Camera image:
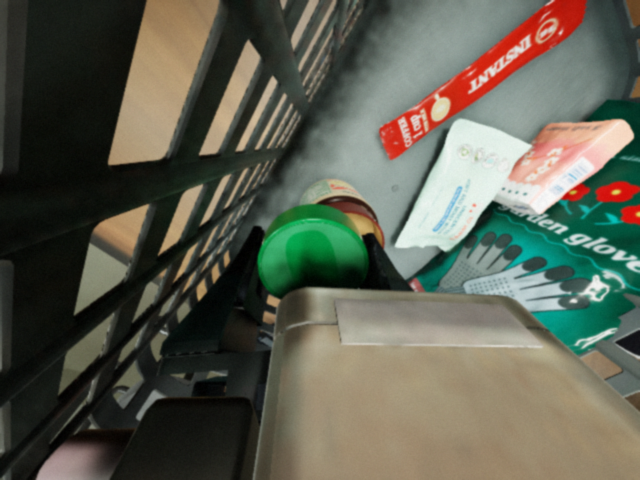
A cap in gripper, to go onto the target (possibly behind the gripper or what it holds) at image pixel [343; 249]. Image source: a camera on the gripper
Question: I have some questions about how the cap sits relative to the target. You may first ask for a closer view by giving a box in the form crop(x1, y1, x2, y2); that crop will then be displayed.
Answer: crop(170, 80, 450, 360)
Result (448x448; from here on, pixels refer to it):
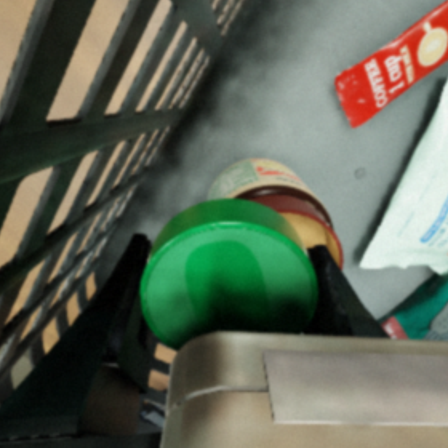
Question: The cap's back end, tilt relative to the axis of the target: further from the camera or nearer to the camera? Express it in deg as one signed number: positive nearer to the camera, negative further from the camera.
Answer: -0.4
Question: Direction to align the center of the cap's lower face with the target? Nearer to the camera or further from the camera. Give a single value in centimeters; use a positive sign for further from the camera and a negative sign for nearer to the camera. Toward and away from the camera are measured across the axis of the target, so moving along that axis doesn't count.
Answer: +0.66
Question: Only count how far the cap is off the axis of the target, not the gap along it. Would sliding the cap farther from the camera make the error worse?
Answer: No
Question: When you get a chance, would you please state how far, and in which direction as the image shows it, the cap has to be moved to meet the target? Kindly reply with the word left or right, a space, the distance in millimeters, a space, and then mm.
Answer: right 20.9 mm
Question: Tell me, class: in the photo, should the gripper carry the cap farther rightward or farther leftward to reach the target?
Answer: It should carry it farther rightward.
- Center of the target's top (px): [277, 271]
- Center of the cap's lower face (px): [229, 273]
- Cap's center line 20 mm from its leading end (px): [230, 302]
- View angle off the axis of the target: 34.1°
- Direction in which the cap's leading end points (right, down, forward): [-0.05, -0.50, 0.86]
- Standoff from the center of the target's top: 0.28 cm
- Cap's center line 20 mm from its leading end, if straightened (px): [231, 302]
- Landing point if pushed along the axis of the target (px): [228, 269]
